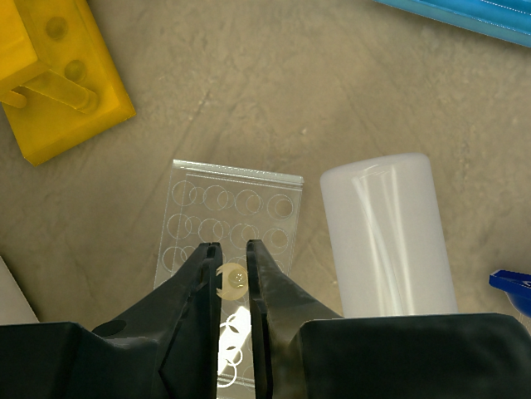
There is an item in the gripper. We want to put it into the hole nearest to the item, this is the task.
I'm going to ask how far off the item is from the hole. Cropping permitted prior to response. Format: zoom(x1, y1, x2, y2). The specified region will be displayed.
zoom(190, 230, 290, 330)
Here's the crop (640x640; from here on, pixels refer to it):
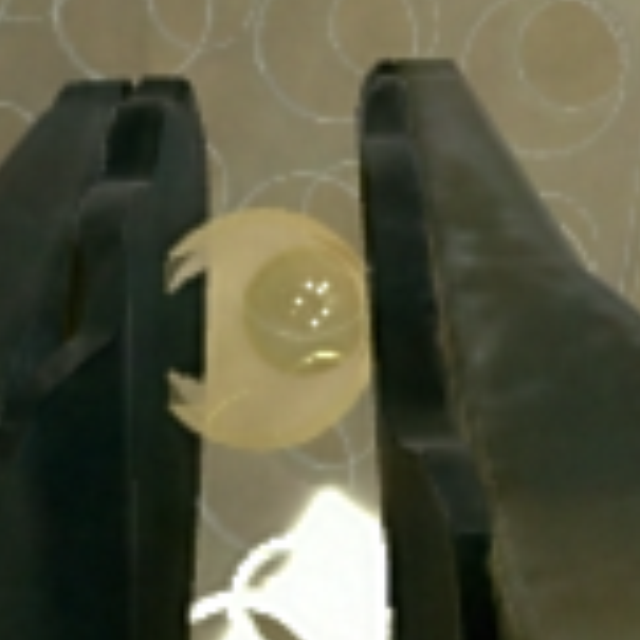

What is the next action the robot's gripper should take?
Swing the item's rear end 9 degrees left and 8 degrees down in the image, pivoting on its leading end. Move the item 3.7 mm left and 1.8 mm up in the image. Then slide it straight in.
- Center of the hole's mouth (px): x=303, y=255
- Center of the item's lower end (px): x=307, y=309
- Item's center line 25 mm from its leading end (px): x=296, y=314

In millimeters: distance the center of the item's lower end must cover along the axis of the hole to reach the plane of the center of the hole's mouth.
Hard to tell from nearly end-on: about 13 to 37 mm. A look from the side would help.
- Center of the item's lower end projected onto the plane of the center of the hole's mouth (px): x=345, y=278
